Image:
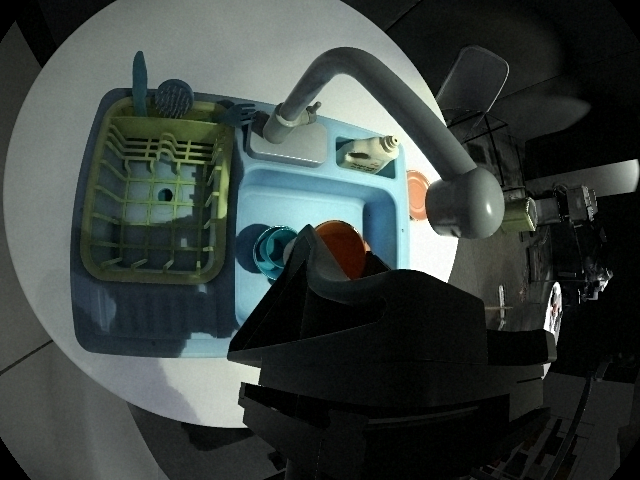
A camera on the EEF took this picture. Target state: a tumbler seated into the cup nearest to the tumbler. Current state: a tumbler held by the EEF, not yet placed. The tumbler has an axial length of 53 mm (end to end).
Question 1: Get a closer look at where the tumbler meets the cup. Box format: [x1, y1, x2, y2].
[220, 220, 370, 370]
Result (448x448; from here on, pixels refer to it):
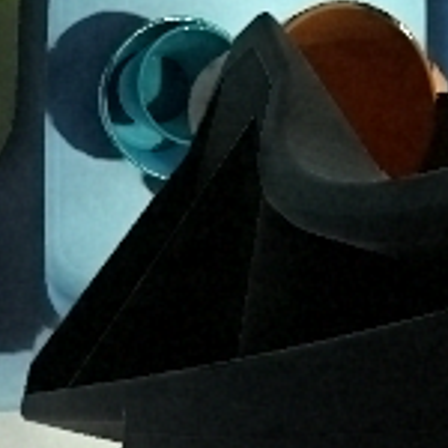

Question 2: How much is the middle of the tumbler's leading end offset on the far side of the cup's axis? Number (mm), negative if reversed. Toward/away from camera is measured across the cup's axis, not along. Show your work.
Leading end at (244, 111), cup at (196, 84)
Gap along the axis ≈ 67.6 mm
Pushed straight in, it lands at (166, 111)
Its miss has a component of 31.0 px towards the camera
Scale that way ≈ 2.85 px/mm
Offset = 31.0 / 2.85 = 10.9 mm
=> -10.9

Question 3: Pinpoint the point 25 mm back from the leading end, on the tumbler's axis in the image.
(288, 109)

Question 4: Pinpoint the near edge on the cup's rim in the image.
(141, 87)

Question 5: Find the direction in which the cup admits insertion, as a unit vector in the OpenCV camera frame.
[-0.44, 0.06, 0.89]

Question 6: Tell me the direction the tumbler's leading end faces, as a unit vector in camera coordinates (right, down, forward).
[-0.45, 0.07, 0.89]

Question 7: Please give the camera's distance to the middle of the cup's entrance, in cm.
26.1 cm

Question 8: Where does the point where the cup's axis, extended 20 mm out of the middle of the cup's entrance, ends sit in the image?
(216, 82)
